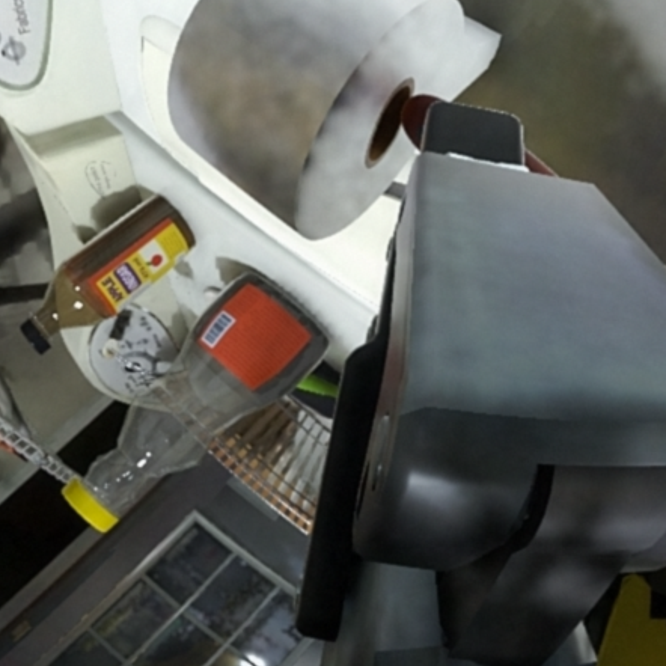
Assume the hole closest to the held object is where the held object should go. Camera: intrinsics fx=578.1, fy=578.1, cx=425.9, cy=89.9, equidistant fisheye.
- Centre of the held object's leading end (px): [404, 105]
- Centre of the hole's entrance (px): [389, 124]
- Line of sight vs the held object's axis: 67 degrees
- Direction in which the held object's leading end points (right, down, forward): [-0.75, -0.54, 0.37]
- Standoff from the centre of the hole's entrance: 2 mm
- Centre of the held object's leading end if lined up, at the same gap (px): [394, 127]
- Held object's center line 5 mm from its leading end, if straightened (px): [420, 114]
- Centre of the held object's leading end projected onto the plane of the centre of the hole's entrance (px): [399, 102]

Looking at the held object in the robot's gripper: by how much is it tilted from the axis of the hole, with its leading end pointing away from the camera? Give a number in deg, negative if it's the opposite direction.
5

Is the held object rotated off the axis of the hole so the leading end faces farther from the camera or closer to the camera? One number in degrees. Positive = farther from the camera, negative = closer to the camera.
5

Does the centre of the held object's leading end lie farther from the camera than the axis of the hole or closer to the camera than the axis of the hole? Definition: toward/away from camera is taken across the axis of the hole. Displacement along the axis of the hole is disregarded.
Closer

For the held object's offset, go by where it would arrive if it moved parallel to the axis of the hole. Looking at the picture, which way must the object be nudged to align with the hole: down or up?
Down

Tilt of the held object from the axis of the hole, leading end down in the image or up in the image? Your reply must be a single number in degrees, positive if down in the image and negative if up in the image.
-5

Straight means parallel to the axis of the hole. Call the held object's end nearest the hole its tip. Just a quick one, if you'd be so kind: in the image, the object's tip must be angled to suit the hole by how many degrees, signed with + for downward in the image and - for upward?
+5°
